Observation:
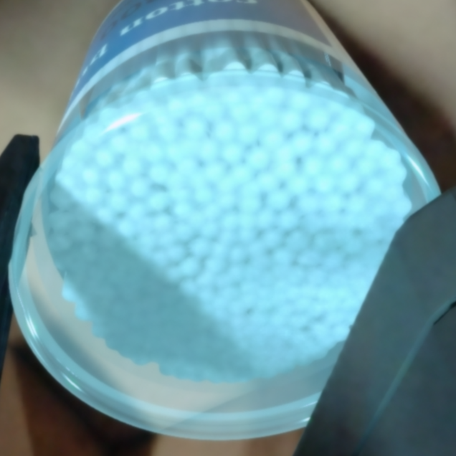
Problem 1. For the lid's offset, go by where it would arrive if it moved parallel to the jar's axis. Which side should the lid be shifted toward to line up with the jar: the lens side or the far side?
the lens side

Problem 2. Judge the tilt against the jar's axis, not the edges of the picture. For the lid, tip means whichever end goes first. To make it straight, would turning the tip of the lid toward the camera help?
No

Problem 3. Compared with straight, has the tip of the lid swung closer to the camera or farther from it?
closer

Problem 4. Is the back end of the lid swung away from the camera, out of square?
Yes

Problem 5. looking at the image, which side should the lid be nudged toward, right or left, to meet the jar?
right
